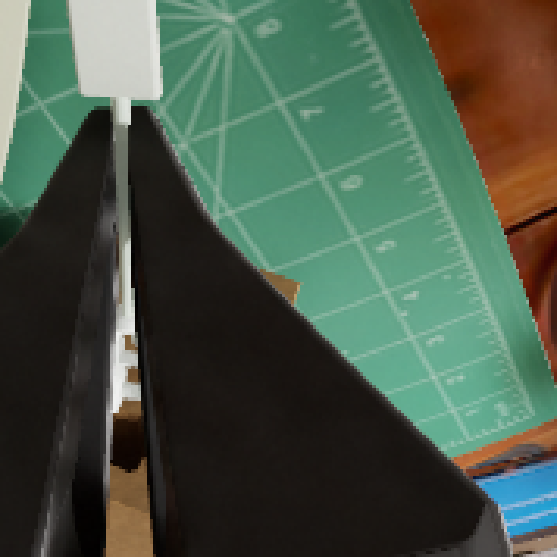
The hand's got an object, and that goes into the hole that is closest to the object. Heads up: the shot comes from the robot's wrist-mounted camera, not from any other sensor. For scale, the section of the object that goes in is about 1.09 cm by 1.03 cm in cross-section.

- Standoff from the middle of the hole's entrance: 5 mm
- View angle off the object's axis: 26.6°
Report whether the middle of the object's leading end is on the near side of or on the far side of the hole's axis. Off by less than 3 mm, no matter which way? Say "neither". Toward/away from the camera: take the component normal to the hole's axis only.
Far side
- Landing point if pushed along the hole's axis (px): [133, 414]
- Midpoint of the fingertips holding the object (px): [122, 139]
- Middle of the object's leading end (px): [137, 401]
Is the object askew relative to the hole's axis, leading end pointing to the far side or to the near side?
Far side
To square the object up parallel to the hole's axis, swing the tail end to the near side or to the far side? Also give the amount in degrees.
Far side, 9.7°
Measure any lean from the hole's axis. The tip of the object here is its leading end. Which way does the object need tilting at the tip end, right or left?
Left
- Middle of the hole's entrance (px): [118, 436]
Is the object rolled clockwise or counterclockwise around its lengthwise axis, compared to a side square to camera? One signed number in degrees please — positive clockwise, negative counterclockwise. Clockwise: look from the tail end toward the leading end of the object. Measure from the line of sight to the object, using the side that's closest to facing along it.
+18.0
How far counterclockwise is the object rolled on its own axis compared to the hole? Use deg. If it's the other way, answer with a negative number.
+10.6
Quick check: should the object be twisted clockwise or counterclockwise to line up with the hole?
clockwise
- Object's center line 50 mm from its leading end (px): [117, 253]
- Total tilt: 14.3°
